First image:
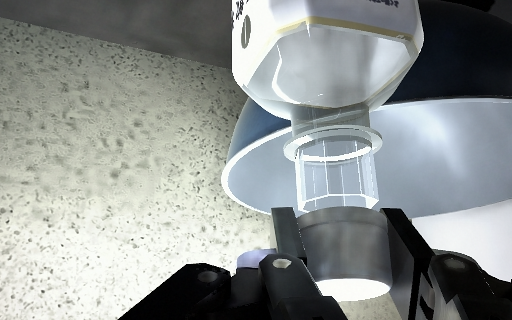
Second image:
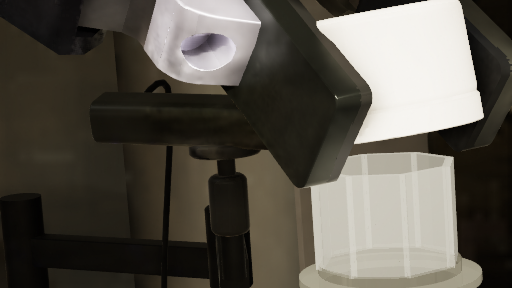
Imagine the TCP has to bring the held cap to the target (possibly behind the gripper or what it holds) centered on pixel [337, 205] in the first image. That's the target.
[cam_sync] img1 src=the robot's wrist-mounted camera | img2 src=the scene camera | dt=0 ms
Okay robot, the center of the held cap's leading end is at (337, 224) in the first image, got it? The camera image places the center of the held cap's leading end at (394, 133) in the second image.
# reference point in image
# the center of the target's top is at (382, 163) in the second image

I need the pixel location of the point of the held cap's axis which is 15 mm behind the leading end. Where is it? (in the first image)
(341, 269)

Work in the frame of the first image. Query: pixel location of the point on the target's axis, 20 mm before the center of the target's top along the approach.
(342, 267)

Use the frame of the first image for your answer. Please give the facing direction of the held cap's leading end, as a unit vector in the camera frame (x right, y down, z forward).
[0.00, -0.87, 0.49]

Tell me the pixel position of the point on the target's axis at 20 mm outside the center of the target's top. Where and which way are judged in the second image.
(376, 51)

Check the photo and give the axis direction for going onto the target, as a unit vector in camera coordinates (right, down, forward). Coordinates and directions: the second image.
[0.07, 0.99, 0.15]

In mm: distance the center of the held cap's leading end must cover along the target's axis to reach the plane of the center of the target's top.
5.6 mm

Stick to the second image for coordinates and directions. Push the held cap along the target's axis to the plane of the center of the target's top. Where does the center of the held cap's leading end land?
(395, 165)

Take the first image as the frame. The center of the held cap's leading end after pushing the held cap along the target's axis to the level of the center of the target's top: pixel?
(336, 208)

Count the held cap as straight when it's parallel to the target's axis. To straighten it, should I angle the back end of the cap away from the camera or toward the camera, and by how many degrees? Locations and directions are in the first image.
Away from the camera, 9 degrees

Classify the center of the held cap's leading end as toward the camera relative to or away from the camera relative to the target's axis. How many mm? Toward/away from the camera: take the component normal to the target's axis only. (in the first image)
away, 3.4 mm

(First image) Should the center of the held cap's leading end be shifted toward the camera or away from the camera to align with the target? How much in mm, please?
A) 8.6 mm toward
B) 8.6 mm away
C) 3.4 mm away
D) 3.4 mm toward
D

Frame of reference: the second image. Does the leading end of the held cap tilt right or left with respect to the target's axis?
right

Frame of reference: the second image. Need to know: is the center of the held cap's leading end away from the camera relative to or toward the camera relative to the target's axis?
toward

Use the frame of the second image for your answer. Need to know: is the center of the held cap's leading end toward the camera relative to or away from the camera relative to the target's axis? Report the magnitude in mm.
toward, 2.5 mm
